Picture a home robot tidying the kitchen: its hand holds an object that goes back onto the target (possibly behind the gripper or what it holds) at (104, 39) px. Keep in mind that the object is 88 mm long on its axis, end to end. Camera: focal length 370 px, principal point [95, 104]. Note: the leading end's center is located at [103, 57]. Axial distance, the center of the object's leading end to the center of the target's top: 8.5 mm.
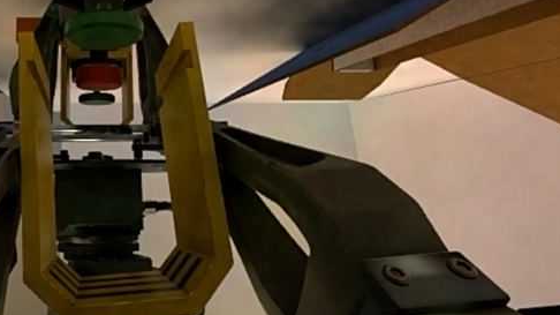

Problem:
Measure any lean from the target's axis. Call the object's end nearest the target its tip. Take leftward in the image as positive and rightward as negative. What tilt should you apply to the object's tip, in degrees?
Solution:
-4°
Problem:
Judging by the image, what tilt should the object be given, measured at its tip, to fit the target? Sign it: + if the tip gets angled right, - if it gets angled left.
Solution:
4°
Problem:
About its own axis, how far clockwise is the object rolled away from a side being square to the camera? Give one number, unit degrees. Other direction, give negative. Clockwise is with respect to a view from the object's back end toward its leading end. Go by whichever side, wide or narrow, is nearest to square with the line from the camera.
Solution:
4
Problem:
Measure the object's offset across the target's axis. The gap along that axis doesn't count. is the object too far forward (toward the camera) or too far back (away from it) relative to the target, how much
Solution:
too far forward, 3.8 mm
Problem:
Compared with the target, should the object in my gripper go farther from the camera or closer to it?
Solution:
It should go farther from the camera.
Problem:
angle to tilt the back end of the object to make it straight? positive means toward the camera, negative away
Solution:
-8°
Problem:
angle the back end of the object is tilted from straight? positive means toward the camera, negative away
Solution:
+8°
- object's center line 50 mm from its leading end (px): [115, 184]
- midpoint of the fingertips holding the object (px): [111, 147]
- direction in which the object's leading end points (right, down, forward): [-0.08, -0.96, 0.28]
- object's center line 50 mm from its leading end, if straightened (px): [105, 185]
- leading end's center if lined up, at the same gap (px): [104, 59]
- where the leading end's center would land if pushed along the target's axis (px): [103, 36]
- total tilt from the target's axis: 9°
